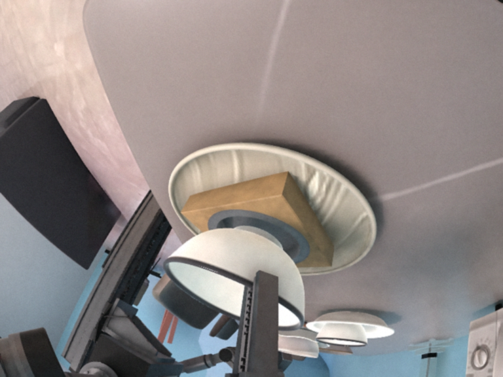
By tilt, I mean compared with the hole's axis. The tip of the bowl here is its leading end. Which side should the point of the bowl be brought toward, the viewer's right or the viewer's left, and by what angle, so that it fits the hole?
The viewer's left, 5°

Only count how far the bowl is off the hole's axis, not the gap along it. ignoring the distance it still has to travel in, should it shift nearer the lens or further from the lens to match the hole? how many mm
further from the lens, 10.7 mm

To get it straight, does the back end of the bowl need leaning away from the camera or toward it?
Away from the camera
